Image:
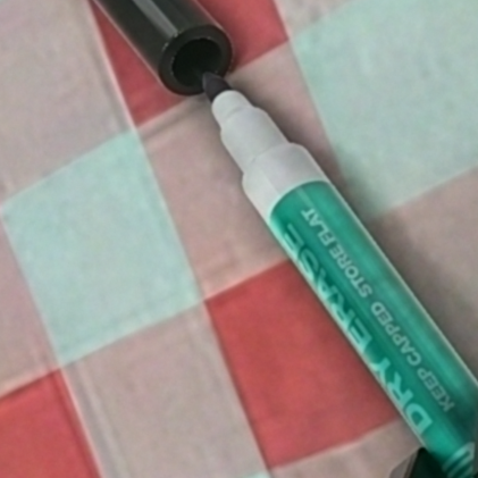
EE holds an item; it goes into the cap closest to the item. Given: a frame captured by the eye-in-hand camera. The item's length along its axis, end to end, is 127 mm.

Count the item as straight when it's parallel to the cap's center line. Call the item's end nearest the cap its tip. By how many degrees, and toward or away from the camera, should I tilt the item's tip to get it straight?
4 degrees, toward the camera.
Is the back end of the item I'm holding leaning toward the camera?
Yes.
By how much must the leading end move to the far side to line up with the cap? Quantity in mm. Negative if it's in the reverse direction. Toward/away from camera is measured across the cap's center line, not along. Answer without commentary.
-1.7
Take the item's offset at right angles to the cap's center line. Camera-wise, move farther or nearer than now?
Nearer
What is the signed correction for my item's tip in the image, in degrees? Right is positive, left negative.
-4°
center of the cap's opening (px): (197, 62)
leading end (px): (206, 74)
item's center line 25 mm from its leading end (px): (272, 166)
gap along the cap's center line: 1.7 mm
